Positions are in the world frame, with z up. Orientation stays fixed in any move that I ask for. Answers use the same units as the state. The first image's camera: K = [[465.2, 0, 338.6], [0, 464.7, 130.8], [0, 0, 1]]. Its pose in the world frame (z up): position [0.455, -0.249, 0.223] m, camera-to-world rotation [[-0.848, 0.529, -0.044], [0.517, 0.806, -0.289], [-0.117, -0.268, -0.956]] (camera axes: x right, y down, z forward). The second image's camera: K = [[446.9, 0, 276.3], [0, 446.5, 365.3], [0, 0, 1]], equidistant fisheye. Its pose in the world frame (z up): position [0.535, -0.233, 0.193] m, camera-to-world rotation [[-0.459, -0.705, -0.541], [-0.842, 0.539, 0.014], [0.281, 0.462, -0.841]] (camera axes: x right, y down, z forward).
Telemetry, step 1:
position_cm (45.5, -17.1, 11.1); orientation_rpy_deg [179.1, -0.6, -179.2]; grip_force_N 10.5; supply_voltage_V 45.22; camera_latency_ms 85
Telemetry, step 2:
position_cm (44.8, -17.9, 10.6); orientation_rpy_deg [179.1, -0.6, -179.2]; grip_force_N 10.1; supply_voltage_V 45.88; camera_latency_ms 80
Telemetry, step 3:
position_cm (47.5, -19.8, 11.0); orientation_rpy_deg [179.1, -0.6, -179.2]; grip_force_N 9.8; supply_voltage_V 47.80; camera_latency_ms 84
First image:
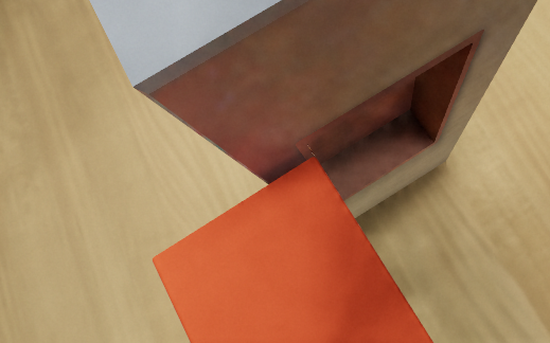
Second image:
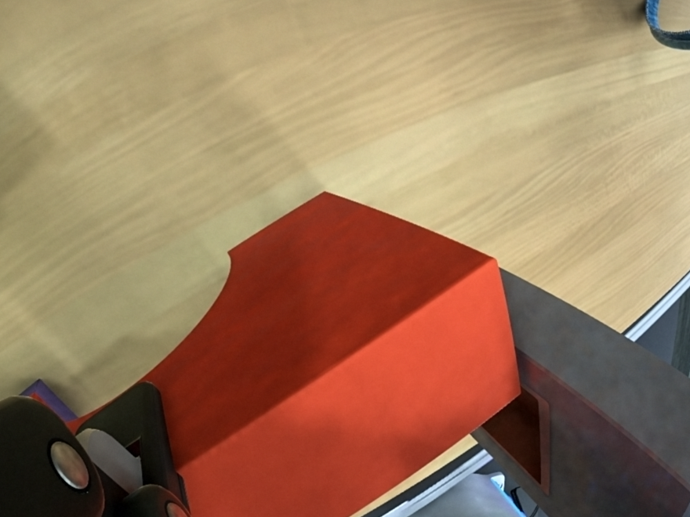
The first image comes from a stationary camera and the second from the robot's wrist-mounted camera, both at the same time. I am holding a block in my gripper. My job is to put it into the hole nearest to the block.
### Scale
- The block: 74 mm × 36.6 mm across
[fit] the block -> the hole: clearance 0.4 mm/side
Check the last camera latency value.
84 ms
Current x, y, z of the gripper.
(47.5, -19.8, 11.0)
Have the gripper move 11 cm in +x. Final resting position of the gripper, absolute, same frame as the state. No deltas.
(58.5, -19.8, 11.0)
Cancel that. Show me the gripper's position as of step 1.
(45.5, -17.1, 11.1)
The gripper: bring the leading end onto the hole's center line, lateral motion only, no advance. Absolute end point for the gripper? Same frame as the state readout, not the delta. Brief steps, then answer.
Now at (47.5, -19.8, 11.0)
Move by (-3.7, 0.0, 0.3)
x: 47.5 - 3.7 = 43.8
y: -19.8 + 0.0 = -19.8
z: 11.0 + 0.3 = 11.3
=> (43.8, -19.8, 11.3)
